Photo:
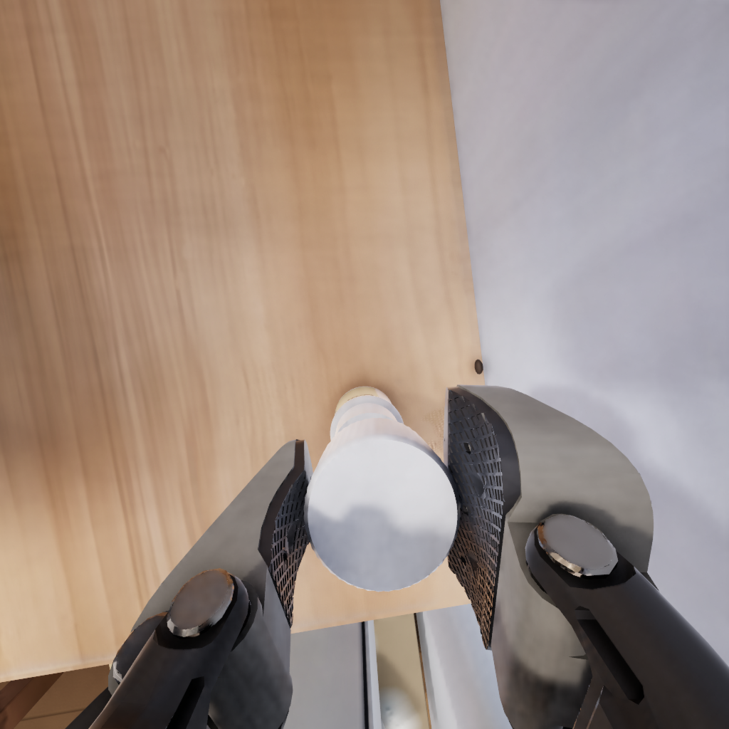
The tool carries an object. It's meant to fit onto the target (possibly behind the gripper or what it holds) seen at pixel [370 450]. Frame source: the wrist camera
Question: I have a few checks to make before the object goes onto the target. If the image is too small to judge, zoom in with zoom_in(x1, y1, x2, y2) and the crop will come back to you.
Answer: zoom_in(270, 390, 480, 600)
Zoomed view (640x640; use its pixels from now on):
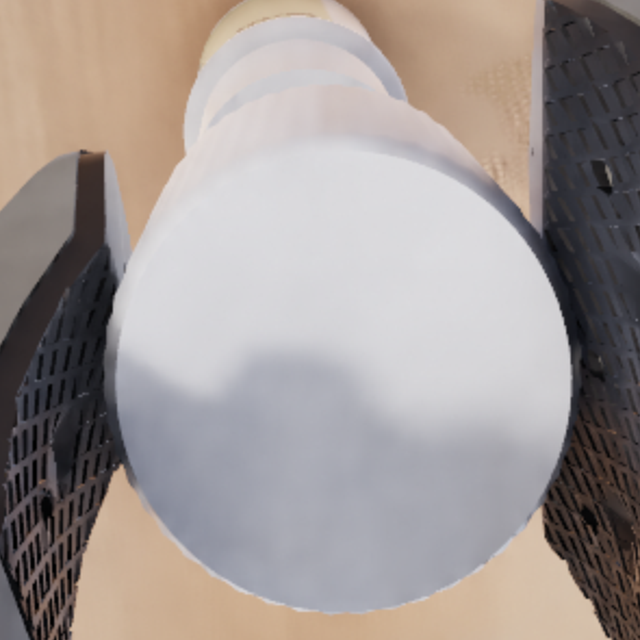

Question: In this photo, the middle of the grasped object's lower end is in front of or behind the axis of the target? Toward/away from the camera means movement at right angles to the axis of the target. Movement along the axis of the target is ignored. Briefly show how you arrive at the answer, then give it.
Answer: Leading end at [327, 265], target at [307, 183]
Gap along the axis ≈ 32.8 mm
Pushed straight on, it lands at [308, 162]
Its miss has a component of 20.5 px toward the viewer
Scale that way ≈ 7.14 px/mm
Offset = 20.5 / 7.14 = 2.9 mm
So: in front

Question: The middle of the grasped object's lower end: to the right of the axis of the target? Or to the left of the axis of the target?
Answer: right

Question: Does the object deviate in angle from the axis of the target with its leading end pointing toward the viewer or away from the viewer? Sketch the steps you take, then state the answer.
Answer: Leading end at [327, 265]
20 mm back along its center line: [340, 355]
If it were straight, that would be at [347, 373]
The difference has a component of 18.9 px toward the viewer
At about 12.29 px/mm, that's 18.9 / 12.29 = 1.5 mm
Its back end leans asin(1.5 / 20) = 4° that way, so its leading end points away from the viewer
So: away

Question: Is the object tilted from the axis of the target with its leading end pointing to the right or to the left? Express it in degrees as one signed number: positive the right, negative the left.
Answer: 1
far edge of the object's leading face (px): [359, 445]
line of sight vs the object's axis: 20°
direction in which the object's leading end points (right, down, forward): [-0.01, 0.02, 1.00]
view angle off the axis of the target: 19°
